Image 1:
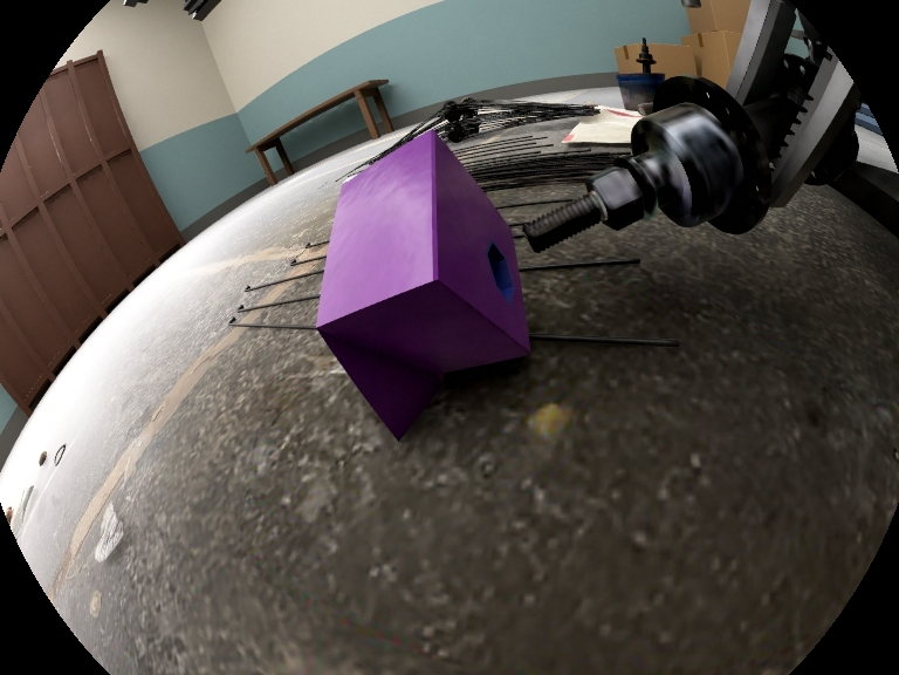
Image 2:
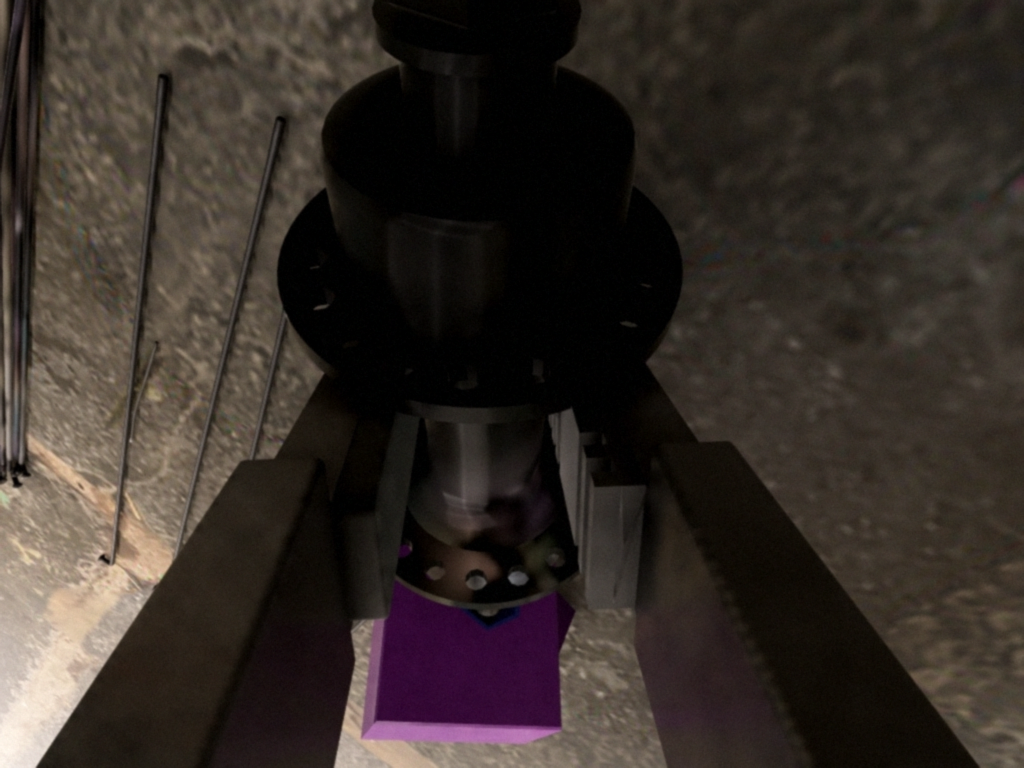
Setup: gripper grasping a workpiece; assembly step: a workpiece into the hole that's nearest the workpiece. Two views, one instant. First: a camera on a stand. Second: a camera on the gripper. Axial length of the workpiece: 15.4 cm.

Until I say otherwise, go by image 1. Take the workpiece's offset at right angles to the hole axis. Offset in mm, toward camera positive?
2 mm
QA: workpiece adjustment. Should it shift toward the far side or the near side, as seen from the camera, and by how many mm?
Far side, 2 mm
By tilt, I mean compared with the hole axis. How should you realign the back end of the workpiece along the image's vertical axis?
Tilt it down
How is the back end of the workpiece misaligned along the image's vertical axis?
Tilted up
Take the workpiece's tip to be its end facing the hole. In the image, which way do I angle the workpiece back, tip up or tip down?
Tip up
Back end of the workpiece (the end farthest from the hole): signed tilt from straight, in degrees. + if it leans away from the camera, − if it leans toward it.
13°
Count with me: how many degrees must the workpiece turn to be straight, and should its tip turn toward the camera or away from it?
13 degrees, away from the camera.
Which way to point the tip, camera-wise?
Away from the camera.
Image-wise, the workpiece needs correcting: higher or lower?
Lower
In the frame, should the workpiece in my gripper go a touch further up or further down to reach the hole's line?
down
